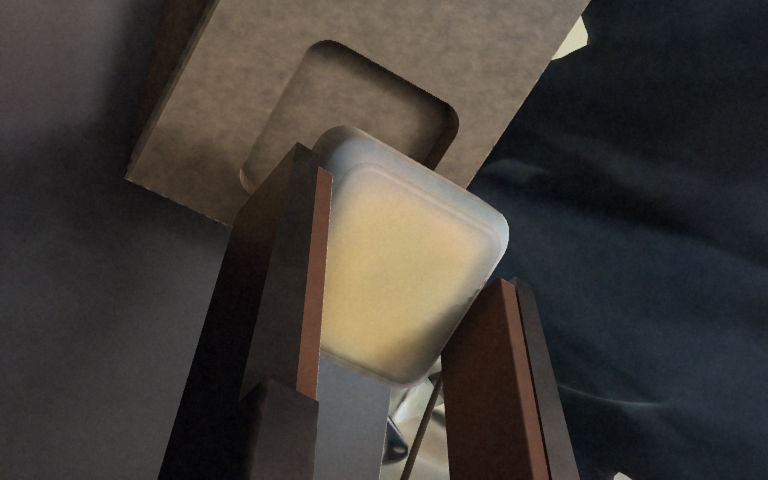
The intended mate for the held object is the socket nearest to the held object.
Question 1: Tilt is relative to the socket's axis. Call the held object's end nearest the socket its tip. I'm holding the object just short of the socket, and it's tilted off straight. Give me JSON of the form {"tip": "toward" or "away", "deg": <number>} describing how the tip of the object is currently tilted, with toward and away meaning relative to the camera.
{"tip": "away", "deg": 4}
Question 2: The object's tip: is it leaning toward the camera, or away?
away
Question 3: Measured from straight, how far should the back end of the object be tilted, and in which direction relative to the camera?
4°, away from the camera
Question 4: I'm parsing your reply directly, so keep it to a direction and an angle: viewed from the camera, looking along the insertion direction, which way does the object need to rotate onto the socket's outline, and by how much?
counterclockwise 2°
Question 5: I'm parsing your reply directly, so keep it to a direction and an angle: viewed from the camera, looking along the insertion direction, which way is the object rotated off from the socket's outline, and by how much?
clockwise 2°
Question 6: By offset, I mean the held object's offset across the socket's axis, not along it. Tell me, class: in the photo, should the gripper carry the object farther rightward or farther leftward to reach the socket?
It should carry it farther rightward.
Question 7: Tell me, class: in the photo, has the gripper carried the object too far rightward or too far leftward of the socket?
It has carried it too far leftward.
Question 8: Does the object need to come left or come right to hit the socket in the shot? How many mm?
Right, 3 mm
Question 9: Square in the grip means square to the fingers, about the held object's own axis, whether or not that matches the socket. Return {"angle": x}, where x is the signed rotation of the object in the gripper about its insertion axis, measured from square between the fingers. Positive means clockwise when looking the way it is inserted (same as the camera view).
{"angle": -3}
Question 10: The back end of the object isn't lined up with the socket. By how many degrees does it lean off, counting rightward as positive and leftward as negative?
+8°
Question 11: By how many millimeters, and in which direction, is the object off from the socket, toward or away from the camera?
4 mm away from the camera
